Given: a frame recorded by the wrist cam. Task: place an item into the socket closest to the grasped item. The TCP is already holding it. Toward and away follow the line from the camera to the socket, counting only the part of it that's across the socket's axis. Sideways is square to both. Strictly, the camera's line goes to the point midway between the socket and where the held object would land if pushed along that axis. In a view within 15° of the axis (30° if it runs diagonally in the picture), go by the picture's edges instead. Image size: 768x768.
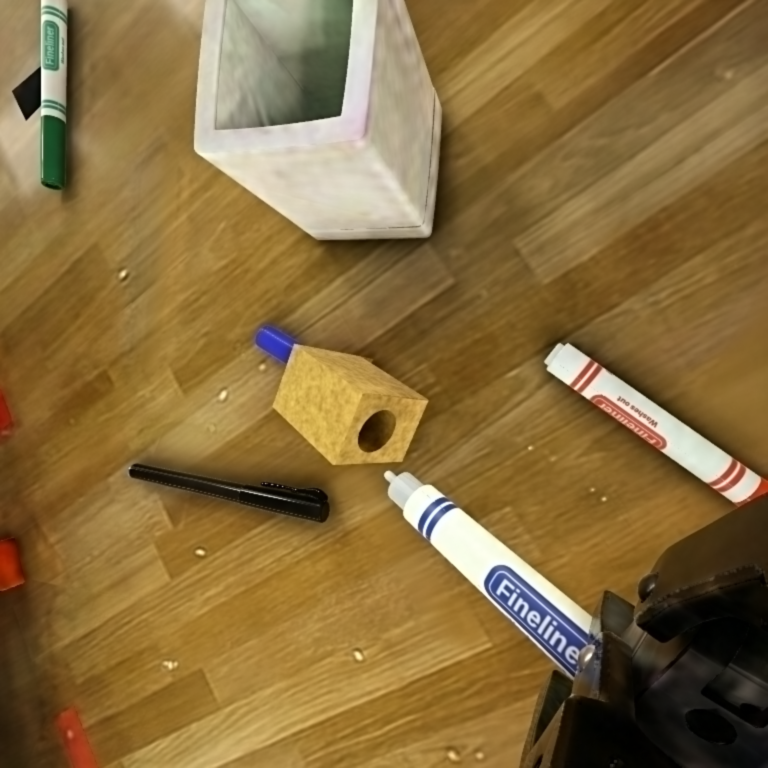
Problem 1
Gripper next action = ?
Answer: Move the item 10.0 mm toward the top of the picture and 4.3 mm further from the camera. Then guide it straight in.
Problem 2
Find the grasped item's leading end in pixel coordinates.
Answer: (385, 472)
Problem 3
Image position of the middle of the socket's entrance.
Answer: (377, 431)
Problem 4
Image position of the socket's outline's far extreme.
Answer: (388, 441)
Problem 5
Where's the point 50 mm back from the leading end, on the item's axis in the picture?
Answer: (493, 569)
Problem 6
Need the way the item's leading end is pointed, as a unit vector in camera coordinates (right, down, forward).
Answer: [-0.62, -0.42, 0.66]
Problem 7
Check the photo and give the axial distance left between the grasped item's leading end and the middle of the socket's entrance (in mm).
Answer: 18.2 mm
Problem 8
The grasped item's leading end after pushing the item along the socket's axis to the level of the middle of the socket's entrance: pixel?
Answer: (356, 446)
